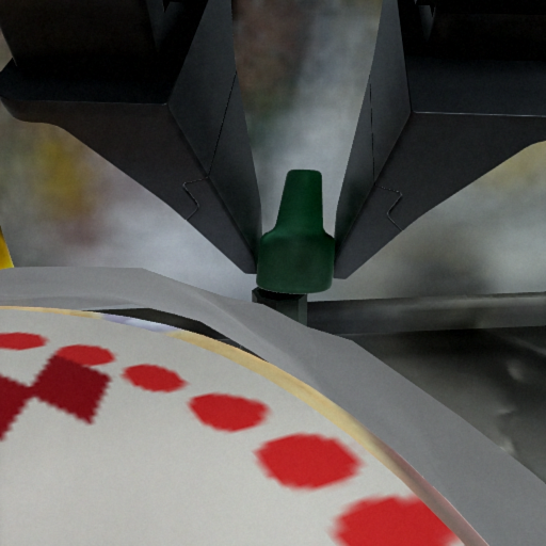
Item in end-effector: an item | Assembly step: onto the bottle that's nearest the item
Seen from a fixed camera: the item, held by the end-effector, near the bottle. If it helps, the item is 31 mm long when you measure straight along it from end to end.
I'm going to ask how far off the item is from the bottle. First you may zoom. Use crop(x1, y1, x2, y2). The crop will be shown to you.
crop(140, 110, 400, 370)
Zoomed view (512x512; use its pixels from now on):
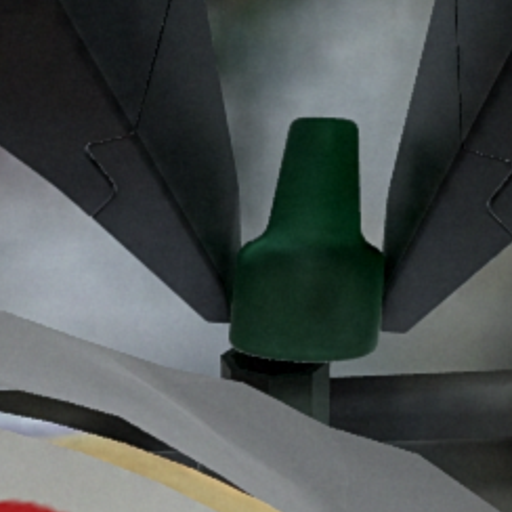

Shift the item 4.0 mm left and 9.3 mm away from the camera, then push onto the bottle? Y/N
No. Tilt the item's upper end 2.2 degrees left and 10.7 degrees towards the camera, pivoting on its leading end. Then make that move, and guide it straight on.

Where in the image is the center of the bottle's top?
[274, 356]

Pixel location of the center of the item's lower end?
[303, 348]

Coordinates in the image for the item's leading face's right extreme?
[379, 352]

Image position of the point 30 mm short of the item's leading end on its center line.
[313, 123]

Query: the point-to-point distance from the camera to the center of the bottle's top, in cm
14.9 cm

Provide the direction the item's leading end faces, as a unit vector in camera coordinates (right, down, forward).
[-0.04, 0.98, 0.17]

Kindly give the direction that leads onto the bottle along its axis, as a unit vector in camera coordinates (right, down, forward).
[0.00, 0.94, 0.35]

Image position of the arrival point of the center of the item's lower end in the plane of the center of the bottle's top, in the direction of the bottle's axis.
[302, 383]
